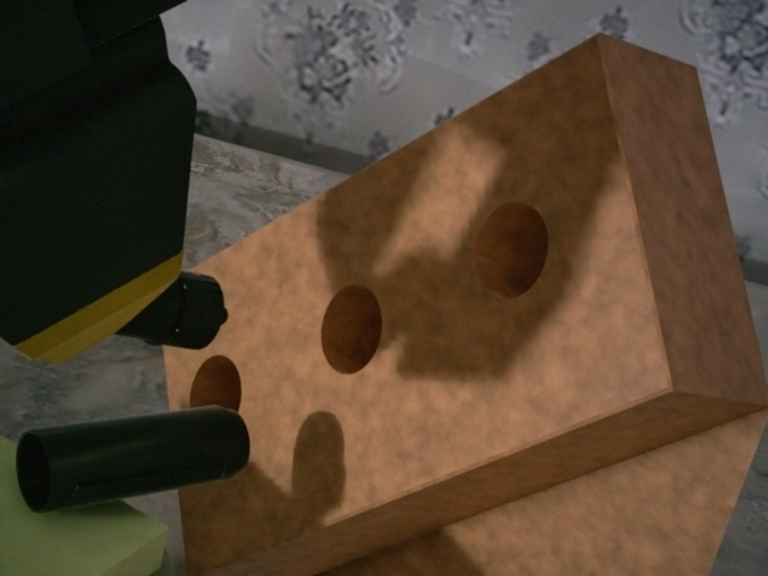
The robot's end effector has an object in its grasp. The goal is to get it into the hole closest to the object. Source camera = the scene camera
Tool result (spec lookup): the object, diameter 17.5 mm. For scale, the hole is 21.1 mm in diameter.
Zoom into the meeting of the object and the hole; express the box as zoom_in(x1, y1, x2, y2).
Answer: zoom_in(130, 170, 480, 520)
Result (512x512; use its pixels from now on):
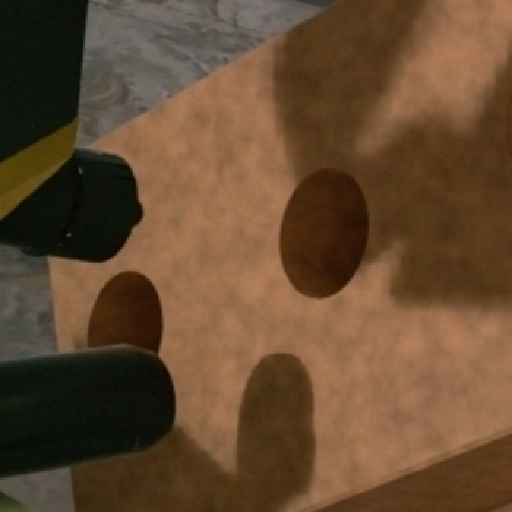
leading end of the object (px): (140, 214)
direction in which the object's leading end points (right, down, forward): [0.72, 0.15, 0.67]
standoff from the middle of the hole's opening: 36.0 mm
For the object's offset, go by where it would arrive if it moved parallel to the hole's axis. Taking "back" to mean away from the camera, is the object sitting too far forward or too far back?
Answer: too far back
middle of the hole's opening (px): (323, 233)
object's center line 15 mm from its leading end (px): (60, 200)
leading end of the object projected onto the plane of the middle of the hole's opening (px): (318, 243)
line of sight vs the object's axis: 52.4°
